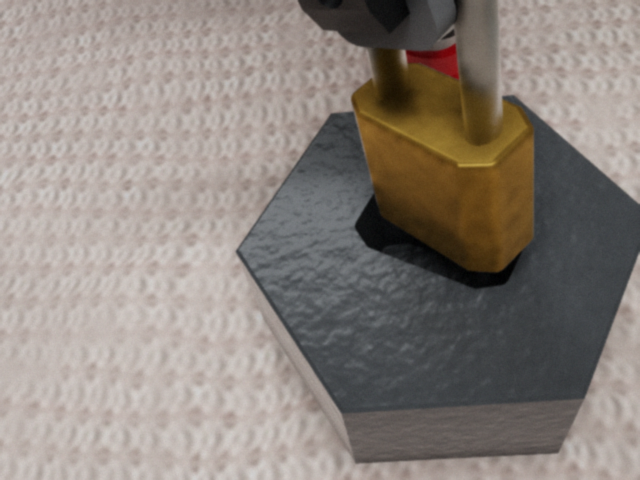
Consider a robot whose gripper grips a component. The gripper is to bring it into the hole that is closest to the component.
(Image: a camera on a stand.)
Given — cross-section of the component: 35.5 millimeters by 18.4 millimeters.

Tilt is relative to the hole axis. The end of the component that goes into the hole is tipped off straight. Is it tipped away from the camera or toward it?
toward
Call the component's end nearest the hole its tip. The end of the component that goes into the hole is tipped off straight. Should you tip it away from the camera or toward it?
away
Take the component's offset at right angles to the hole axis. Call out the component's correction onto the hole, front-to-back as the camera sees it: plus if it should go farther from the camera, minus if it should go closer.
+1.5 mm
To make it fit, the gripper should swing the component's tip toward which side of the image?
Left
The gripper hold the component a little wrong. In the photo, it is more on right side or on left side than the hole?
Right side
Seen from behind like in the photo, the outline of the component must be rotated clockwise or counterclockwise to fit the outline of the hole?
counterclockwise
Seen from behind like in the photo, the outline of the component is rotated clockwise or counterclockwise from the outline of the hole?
clockwise
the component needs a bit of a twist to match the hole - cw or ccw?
ccw
